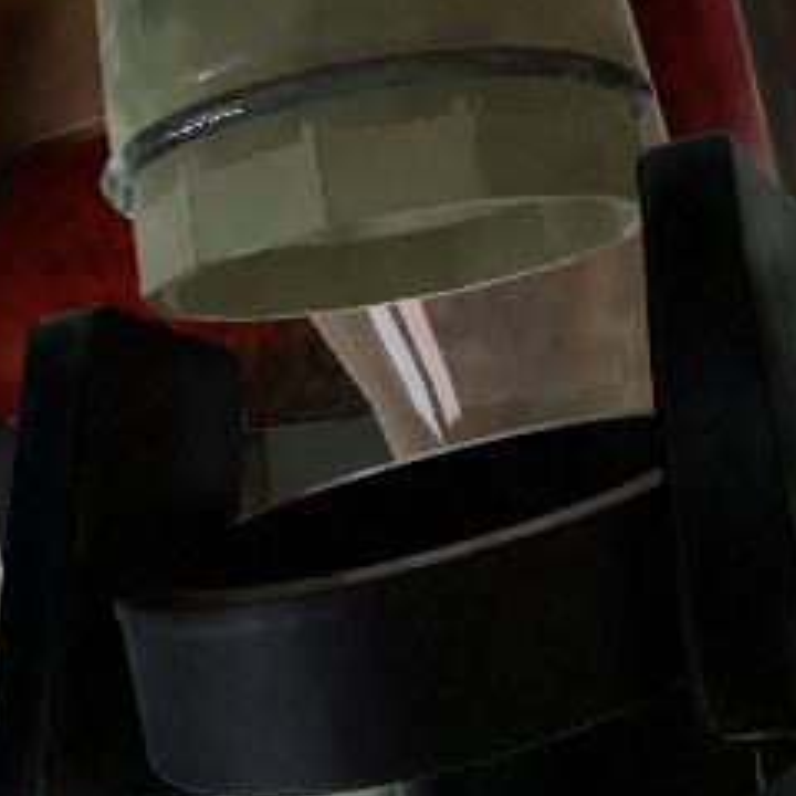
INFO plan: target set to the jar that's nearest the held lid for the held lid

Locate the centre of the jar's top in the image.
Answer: [404, 264]
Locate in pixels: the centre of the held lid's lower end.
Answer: [441, 491]
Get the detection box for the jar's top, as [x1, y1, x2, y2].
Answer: [145, 195, 649, 321]
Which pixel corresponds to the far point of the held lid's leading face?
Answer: [431, 450]
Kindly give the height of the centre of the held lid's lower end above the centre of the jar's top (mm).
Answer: 19.1 mm
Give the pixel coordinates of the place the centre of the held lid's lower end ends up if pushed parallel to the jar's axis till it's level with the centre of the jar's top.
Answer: [402, 251]
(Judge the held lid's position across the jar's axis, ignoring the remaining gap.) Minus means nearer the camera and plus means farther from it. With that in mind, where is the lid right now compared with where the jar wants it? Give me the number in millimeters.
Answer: -6.2 mm
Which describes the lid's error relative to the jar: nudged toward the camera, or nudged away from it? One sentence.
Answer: It's nudged toward the camera.
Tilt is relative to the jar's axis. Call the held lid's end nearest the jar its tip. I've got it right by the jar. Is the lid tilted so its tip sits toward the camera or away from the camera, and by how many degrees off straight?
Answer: Tip toward the camera, 10°
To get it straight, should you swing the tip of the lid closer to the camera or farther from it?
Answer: farther
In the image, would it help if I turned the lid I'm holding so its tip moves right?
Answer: Yes
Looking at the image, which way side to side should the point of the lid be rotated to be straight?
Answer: Right
